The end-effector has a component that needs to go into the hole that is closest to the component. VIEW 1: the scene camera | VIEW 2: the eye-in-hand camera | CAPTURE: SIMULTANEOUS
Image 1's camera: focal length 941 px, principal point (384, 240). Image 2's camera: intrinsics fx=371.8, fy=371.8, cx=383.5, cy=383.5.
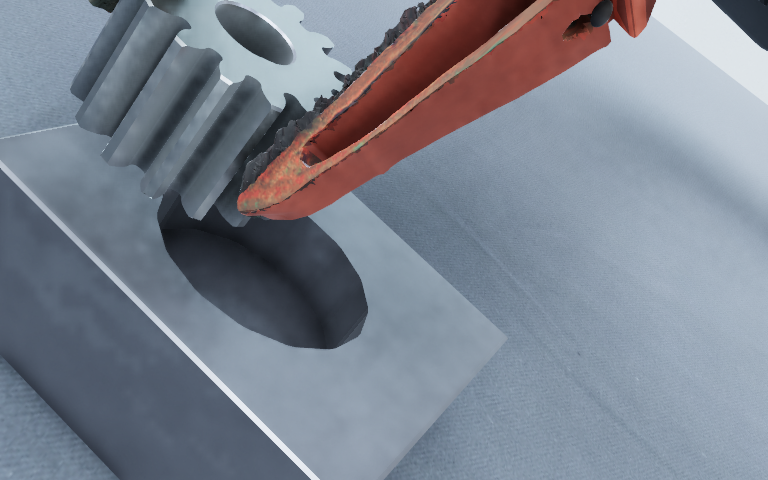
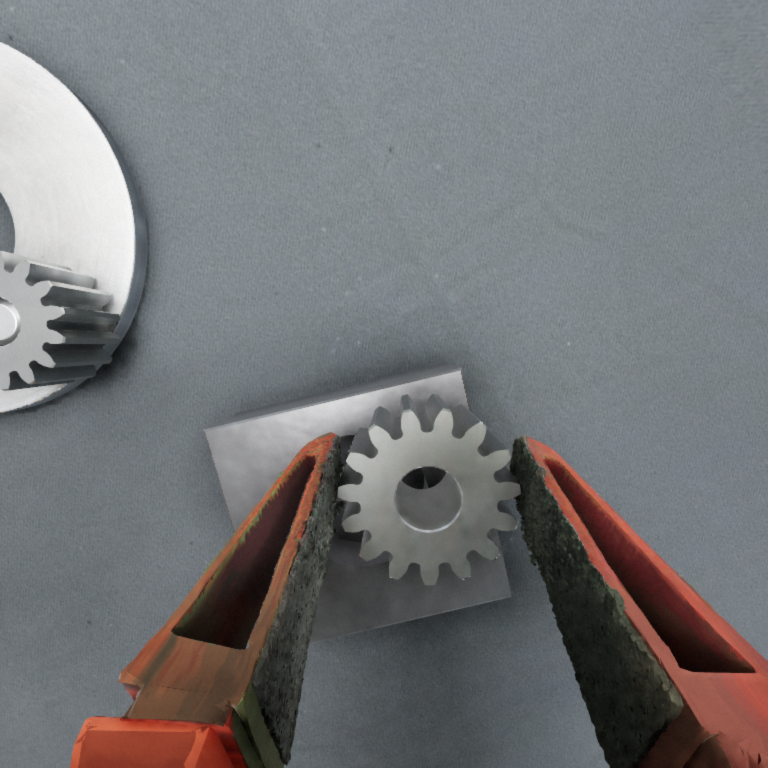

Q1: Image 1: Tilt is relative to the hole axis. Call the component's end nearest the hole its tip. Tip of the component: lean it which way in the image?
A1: Right
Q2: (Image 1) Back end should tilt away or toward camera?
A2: away
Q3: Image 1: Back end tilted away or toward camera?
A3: toward
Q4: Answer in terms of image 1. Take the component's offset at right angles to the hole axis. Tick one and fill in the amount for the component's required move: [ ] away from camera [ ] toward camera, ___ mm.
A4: Away from camera, 4 mm
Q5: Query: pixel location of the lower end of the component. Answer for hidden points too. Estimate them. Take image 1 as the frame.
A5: (182, 139)
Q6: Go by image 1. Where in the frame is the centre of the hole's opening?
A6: (268, 257)
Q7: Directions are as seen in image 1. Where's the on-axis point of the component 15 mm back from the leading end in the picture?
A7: (225, 77)
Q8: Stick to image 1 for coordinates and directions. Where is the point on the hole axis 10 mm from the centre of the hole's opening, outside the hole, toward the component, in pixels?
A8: (294, 221)
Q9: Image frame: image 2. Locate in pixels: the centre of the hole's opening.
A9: (361, 501)
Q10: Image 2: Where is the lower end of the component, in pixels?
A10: (421, 464)
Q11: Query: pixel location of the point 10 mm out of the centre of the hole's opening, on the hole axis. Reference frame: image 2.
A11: (359, 515)
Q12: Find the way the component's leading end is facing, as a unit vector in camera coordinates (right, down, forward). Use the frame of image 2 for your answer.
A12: [0.04, -0.11, 0.99]
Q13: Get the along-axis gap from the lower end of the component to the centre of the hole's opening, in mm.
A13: 14 mm
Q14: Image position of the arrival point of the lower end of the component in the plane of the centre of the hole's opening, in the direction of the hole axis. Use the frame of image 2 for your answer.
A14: (416, 450)
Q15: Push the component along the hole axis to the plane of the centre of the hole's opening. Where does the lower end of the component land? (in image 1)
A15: (149, 194)
